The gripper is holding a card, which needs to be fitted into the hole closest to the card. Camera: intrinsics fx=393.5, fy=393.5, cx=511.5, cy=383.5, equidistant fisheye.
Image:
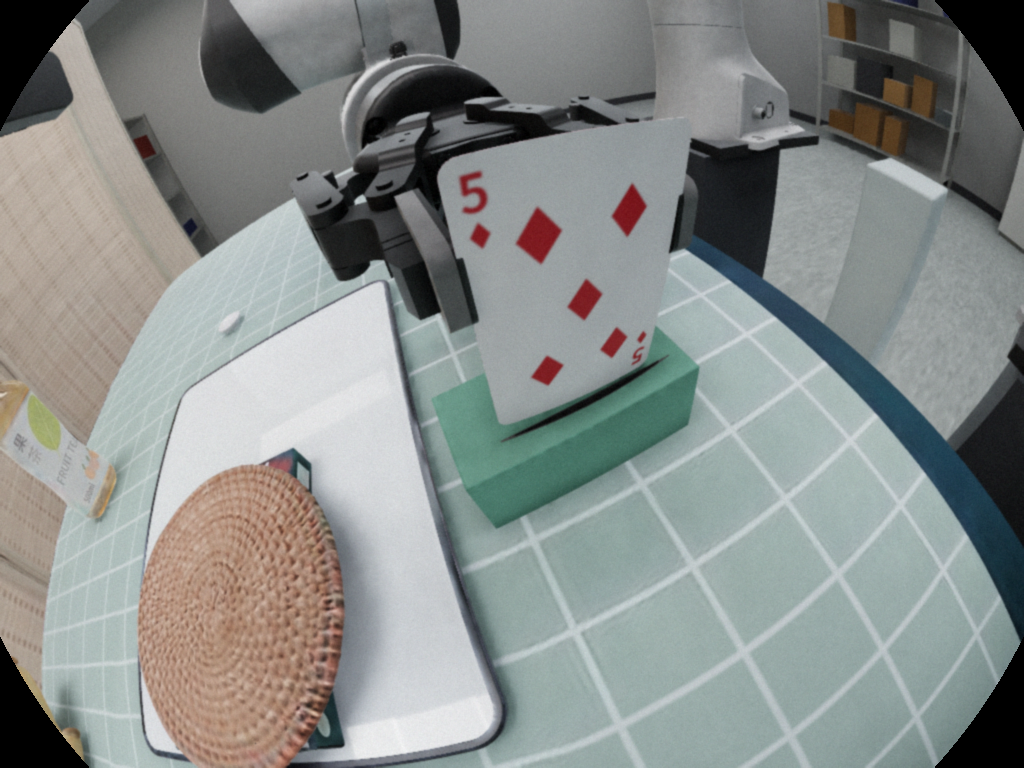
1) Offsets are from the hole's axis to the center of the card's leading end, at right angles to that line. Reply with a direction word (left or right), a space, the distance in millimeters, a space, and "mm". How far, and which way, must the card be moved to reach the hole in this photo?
right 4 mm
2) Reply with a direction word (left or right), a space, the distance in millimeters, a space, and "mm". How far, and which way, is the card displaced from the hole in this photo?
left 4 mm
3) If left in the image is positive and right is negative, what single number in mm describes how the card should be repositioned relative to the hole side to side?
-4 mm
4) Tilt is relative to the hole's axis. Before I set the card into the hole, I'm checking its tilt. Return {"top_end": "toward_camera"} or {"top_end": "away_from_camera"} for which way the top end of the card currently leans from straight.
{"top_end": "toward_camera"}
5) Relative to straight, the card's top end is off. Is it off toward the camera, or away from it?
toward
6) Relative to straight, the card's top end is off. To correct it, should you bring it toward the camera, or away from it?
away
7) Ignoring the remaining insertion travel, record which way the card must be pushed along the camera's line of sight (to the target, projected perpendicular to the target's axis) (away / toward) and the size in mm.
Toward, 1 mm
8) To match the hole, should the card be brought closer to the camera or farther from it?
Closer
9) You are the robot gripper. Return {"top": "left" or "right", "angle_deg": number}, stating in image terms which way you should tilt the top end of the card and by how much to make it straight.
{"top": "left", "angle_deg": 7}
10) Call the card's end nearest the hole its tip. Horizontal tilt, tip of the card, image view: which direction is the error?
Left
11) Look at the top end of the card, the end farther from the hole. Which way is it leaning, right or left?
Right
